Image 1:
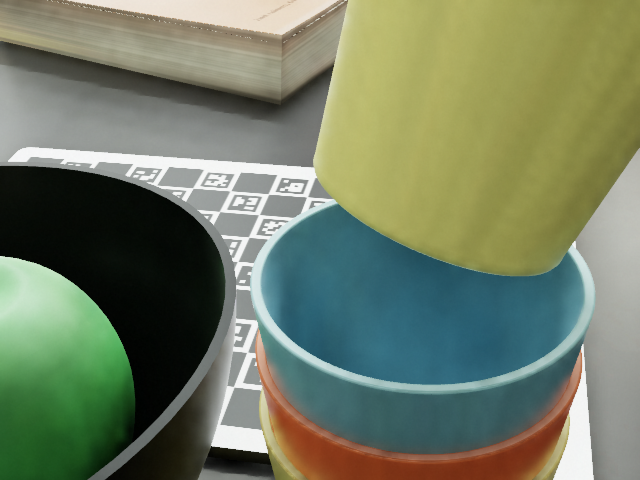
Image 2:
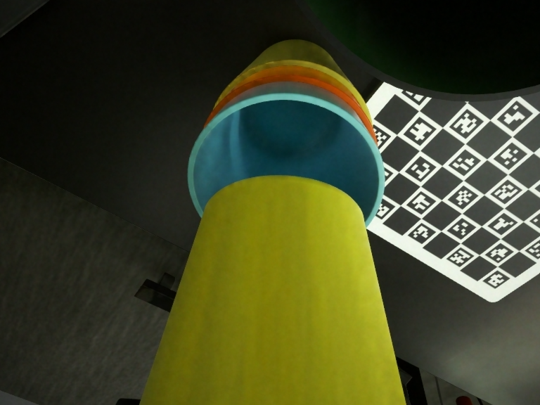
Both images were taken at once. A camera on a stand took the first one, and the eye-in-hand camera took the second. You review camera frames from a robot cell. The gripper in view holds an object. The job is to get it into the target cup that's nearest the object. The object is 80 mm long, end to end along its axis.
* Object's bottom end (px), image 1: (434, 210)
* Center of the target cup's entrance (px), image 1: (419, 273)
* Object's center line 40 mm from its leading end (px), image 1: (508, 38)
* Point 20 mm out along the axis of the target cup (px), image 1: (423, 199)
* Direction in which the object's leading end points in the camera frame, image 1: [-0.33, 0.86, 0.40]
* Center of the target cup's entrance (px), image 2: (284, 188)
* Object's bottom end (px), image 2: (283, 219)
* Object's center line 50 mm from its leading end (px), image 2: (276, 360)
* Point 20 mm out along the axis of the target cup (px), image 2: (281, 218)
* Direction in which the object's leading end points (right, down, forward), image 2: [0.06, -0.84, 0.55]
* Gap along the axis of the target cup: 16.1 mm
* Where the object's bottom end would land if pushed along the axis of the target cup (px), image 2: (285, 195)
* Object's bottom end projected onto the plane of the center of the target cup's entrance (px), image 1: (431, 269)
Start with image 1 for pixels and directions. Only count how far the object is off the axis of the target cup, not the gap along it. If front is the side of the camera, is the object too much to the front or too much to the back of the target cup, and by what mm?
Too much to the back, 1.9 mm.
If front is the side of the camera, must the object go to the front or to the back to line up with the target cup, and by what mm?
To the front, 1.9 mm.
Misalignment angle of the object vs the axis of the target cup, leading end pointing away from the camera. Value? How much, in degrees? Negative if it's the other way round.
-12
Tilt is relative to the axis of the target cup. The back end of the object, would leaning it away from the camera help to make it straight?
No
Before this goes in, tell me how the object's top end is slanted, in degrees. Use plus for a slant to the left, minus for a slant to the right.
-19°
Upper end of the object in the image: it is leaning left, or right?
right
